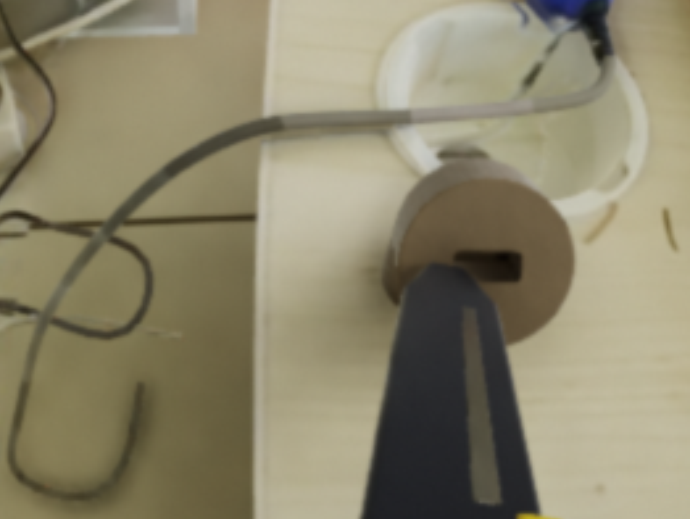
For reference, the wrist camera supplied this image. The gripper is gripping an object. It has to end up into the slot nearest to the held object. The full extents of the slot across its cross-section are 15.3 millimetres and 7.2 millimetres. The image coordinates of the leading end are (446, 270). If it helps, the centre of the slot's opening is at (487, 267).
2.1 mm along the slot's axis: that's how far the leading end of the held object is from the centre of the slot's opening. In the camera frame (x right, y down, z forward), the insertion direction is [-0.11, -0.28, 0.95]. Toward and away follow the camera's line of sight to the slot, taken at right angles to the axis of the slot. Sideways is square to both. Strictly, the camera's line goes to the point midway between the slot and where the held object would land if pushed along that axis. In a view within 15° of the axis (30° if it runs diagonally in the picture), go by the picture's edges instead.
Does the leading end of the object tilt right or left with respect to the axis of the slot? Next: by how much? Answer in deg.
right, 6°
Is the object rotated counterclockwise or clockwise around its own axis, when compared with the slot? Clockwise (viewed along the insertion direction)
clockwise
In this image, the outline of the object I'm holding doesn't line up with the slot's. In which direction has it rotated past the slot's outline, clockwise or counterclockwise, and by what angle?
Clockwise, 10°.
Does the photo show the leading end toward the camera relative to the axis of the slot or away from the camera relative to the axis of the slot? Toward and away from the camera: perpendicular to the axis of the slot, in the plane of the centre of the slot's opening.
toward
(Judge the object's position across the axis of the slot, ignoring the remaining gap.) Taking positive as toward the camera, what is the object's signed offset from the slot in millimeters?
+3 mm
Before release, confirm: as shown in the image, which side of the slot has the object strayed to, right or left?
Left
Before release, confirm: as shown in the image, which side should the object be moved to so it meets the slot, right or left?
Right
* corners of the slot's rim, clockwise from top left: (454, 250), (522, 251), (520, 282), (452, 282)
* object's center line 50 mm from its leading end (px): (447, 367)
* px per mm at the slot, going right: 4.5
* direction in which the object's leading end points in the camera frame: [-0.02, -0.30, 0.95]
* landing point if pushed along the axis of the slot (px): (446, 267)
